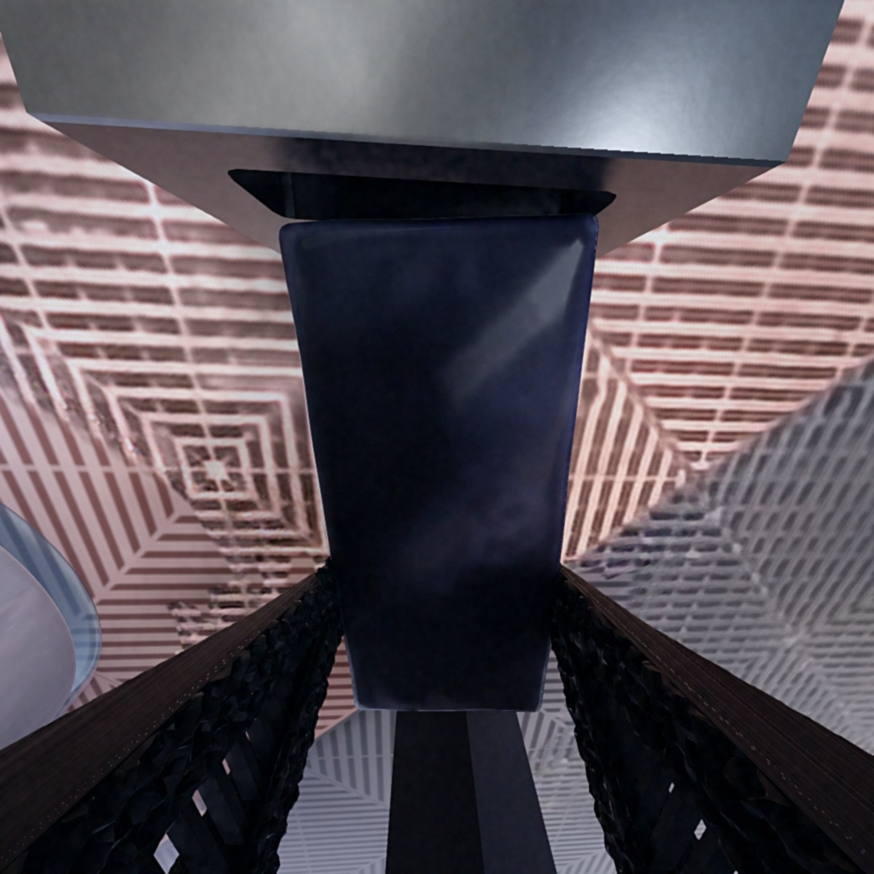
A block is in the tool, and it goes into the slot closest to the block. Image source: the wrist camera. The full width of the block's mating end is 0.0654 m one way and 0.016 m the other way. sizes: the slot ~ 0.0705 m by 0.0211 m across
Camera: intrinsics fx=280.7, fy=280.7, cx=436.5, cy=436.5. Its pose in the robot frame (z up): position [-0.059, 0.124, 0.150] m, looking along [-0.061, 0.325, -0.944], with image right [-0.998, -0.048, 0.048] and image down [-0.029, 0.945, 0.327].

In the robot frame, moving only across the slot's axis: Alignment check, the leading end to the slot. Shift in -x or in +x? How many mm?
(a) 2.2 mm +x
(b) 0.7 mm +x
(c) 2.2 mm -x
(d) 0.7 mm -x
a
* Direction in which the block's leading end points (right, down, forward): [-0.03, -0.96, -0.29]
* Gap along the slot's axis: 2.4 mm
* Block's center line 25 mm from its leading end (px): (438, 346)
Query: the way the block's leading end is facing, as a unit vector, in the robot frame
[0.07, -1.00, -0.04]
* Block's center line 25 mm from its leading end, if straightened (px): (430, 346)
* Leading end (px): (435, 226)
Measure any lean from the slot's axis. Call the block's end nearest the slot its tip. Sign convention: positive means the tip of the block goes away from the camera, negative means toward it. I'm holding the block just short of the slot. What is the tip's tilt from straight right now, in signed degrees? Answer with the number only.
2.5
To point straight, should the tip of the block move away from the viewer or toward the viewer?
toward
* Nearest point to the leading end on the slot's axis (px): (425, 221)
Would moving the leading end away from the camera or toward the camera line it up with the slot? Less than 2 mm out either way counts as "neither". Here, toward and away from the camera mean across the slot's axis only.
Toward
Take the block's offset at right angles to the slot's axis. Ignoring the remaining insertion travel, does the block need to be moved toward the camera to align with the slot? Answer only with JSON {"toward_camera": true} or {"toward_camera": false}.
{"toward_camera": true}
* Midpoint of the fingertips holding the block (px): (444, 573)
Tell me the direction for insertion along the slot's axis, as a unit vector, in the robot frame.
[0.00, -1.00, 0.00]
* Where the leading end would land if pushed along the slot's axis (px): (435, 213)
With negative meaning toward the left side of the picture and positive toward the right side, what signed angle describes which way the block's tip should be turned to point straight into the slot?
+4.2°
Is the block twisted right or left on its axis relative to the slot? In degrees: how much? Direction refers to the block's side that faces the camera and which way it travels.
Left, 1.9°
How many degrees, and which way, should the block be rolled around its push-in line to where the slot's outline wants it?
1.9° clockwise.
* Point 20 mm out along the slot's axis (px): (422, 312)
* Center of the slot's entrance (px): (425, 207)
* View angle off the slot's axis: 69.8°
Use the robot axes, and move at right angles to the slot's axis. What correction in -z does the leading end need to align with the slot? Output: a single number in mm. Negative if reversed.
-2.4
